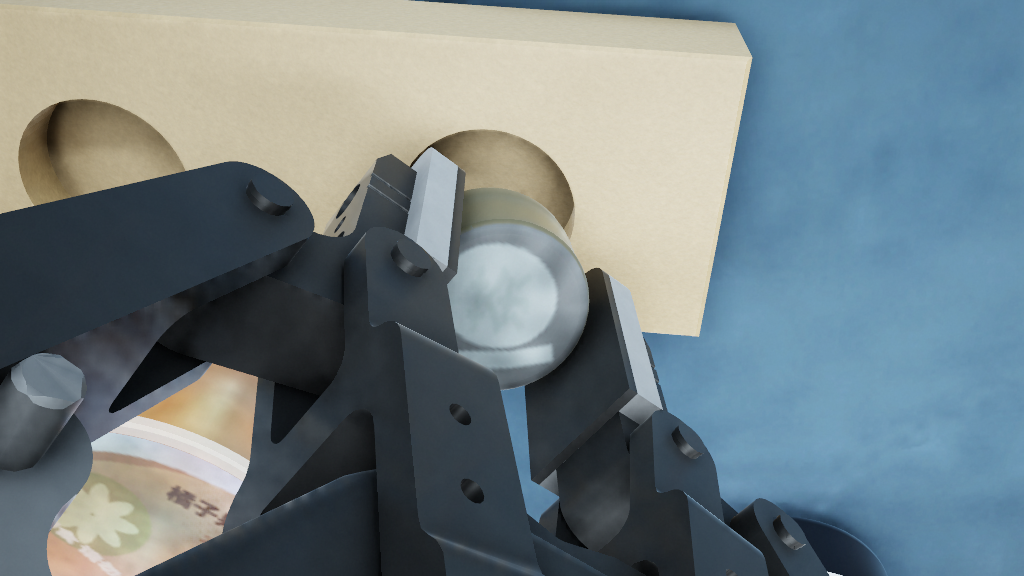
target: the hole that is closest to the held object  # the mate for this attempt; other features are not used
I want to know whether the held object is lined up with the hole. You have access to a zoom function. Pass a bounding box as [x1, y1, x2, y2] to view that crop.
[300, 30, 670, 400]
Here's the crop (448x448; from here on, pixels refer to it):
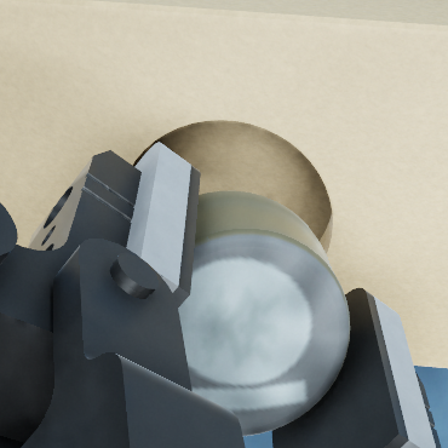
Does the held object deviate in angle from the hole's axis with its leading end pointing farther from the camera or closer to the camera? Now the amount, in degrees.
13° farther
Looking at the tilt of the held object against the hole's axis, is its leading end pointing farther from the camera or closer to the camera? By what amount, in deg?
13° farther
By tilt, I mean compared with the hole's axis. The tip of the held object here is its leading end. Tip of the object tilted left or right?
Left
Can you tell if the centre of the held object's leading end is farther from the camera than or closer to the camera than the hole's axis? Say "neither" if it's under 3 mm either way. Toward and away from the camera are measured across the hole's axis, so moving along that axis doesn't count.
neither
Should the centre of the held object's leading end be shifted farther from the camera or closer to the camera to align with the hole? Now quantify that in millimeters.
0.1 mm closer
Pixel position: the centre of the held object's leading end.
(225, 293)
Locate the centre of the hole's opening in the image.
(225, 221)
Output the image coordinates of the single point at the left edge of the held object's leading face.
(120, 276)
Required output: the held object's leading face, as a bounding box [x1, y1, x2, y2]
[118, 190, 329, 389]
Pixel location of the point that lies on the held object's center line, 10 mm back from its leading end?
(235, 318)
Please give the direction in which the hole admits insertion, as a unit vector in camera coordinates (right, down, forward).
[0.08, -0.52, 0.85]
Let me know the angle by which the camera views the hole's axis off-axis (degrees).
27
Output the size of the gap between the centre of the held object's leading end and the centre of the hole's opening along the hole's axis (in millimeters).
21.7
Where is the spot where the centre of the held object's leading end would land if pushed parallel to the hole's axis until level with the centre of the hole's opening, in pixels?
(239, 225)
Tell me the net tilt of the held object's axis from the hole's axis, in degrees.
17
